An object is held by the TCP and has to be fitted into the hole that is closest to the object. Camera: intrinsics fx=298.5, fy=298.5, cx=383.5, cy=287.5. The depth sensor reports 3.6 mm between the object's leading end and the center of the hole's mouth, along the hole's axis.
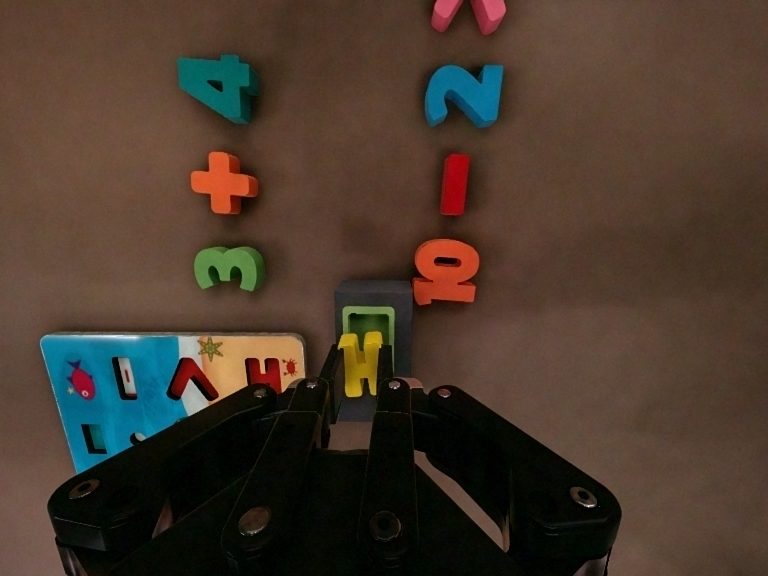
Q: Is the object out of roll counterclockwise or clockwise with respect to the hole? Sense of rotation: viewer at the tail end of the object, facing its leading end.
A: counterclockwise
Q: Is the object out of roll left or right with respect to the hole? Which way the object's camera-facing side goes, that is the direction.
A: left
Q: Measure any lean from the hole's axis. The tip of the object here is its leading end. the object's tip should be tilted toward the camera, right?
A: no
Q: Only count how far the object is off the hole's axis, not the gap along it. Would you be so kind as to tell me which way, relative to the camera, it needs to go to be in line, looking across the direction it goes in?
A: Toward the camera
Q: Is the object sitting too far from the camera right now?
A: Yes
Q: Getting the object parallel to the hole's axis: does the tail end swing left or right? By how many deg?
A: 1° left
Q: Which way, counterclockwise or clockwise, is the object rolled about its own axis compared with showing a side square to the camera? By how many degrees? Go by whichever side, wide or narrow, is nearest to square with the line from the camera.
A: 15° counterclockwise
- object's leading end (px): (364, 357)
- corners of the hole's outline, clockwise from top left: (347, 313), (389, 313), (388, 368), (349, 367)
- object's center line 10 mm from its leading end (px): (363, 368)
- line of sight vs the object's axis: 34°
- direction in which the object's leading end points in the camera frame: [0.02, -0.35, 0.94]
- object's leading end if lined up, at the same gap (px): (368, 343)
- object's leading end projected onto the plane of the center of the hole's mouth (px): (365, 354)
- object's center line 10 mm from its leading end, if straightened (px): (363, 366)
